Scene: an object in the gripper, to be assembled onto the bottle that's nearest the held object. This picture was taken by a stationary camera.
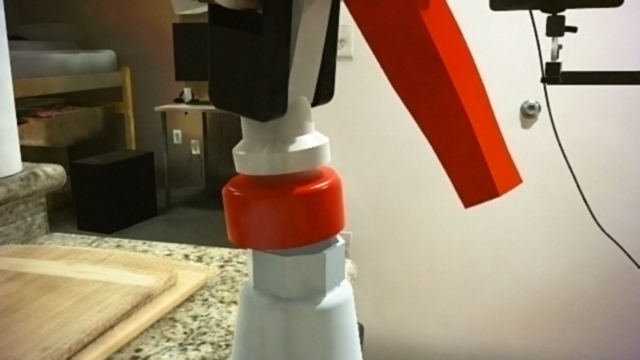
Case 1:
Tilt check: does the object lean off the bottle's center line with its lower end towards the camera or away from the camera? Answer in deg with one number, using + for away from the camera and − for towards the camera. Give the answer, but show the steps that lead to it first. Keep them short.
If it were straight, the object would be seen about 73° from end-on
It's seen about 71° from end-on
Its rear end leans 73 - 71 = 2° towards the camera, so its lower end points away from the camera
So: +2
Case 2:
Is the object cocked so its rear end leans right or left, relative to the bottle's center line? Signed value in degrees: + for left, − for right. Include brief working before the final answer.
Lower end at (287, 228)
20 mm back along its center line: (278, 158)
If it were straight, that would be at (285, 158)
The difference has a component of 7.1 px left
At about 3.67 px/mm, that's 7.1 / 3.67 = 1.9 mm
Its rear end leans asin(1.9 / 20) = 5° that way, so its lower end points right
So: +5
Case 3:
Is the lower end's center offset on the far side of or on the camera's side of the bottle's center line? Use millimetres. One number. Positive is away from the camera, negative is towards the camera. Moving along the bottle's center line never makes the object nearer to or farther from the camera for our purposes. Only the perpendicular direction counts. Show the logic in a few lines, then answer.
Lower end at (287, 228), bottle at (295, 239)
Gap along the axis ≈ 2.6 mm
Pushed straight on, it lands at (287, 236)
Its miss has a component of 2.9 px away from the camera
Scale that way ≈ 1.13 px/mm
Offset = 2.9 / 1.13 = 2.6 mm
So: +2.6
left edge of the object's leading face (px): (228, 234)
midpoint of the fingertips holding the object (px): (272, 103)
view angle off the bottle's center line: 71°
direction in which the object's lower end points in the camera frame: [0.10, 0.96, 0.25]
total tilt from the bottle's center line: 6°
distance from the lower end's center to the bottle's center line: 3.4 mm
